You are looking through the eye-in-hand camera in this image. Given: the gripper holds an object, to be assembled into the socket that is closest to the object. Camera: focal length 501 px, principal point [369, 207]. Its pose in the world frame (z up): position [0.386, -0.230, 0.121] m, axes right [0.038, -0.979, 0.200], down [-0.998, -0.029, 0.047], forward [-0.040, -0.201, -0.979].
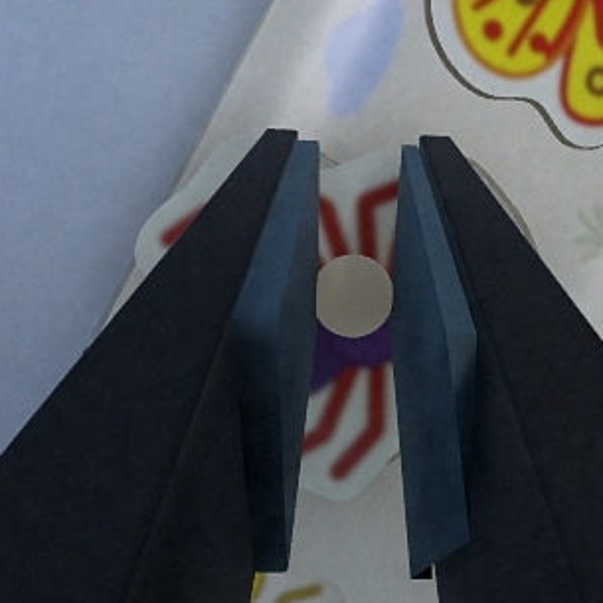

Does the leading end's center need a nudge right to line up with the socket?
Yes

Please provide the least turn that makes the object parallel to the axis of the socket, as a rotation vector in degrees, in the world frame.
[10, -2, 0]

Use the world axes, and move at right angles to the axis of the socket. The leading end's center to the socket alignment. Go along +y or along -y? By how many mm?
9.9 mm -y

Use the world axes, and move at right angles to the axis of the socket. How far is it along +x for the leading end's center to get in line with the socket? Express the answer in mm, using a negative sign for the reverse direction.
-0.8

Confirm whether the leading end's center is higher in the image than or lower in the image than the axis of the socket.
Higher

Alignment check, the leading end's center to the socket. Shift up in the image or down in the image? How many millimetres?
1.2 mm down

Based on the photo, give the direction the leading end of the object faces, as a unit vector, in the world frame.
[-0.03, -0.17, -0.99]

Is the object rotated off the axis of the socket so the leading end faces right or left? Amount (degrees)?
9.5° right

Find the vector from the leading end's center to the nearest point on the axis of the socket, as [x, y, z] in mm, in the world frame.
[-0.8, -9.9, 0.0]
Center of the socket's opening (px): [384, 301]
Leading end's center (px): [339, 308]
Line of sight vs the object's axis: 11.8°
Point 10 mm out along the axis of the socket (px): [398, 314]
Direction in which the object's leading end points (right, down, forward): [-0.03, -0.01, 1.00]
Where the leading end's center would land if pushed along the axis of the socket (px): [332, 297]
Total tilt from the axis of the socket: 9.8°
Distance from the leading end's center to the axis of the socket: 10.0 mm
